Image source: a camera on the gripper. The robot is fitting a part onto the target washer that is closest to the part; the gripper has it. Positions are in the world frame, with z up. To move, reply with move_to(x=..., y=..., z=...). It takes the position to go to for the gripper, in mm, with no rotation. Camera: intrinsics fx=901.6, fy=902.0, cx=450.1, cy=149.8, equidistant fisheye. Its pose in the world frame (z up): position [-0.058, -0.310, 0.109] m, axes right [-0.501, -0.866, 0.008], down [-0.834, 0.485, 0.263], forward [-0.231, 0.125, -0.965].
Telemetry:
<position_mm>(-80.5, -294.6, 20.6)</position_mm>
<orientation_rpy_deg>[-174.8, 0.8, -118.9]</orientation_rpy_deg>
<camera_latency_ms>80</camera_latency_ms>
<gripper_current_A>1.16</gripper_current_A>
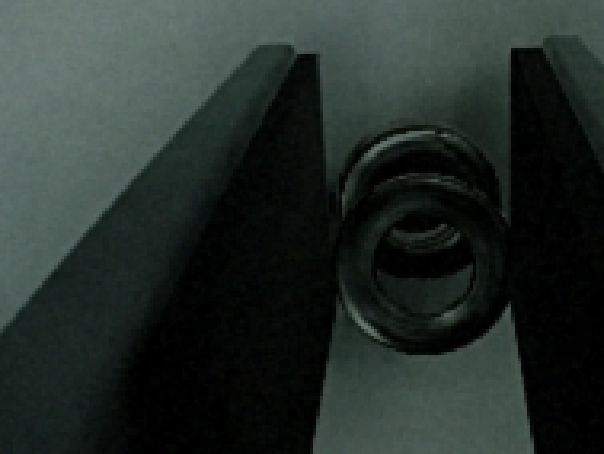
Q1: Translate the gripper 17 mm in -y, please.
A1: move_to(x=-80.5, y=-311.6, z=20.6)

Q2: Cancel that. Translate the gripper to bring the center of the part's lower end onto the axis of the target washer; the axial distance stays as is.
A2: move_to(x=-78.1, y=-295.1, z=20.6)
